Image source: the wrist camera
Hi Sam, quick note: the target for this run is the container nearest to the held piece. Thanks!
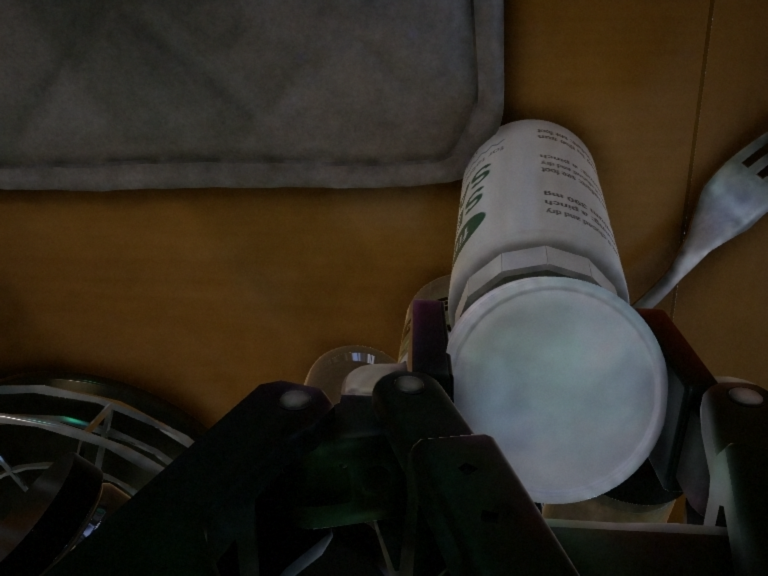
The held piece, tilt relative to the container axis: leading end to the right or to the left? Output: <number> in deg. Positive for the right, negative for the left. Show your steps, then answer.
Leading end at [544, 382]
10 mm back along its center line: [553, 389]
If it were straight, that would be at [546, 414]
The difference has a component of 8.7 px to the right
At about 5.51 px/mm, that's 8.7 / 5.51 = 1.6 mm
Its rear end leans asin(1.6 / 10) = 9° that way, so its leading end points to the left
So: -9

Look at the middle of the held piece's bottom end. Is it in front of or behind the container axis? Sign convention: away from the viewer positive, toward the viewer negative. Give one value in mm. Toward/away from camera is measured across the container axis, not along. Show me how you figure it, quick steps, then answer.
Leading end at [544, 382], container at [539, 337]
Gap along the axis ≈ 15.5 mm
Pushed straight on, it lands at [539, 338]
Its miss has a component of 0.8 px away from the viewer
Scale that way ≈ 3.92 px/mm
Offset = 0.8 / 3.92 = 0.2 mm
So: 0.2

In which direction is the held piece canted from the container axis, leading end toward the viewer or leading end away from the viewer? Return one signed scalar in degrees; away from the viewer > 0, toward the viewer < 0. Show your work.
Leading end at [544, 382]
10 mm back along its center line: [553, 389]
If it were straight, that would be at [546, 414]
The difference has a component of 20.1 px toward the viewer
At about 4.31 px/mm, that's 20.1 / 4.31 = 4.7 mm
Its rear end leans asin(4.7 / 10) = 28° that way, so its leading end points away from the viewer
So: 28
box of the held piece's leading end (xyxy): [438, 276, 650, 487]
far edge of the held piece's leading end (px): [562, 486]
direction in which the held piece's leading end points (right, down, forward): [0.03, -0.02, 1.00]
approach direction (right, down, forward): [0.12, -0.50, 0.86]
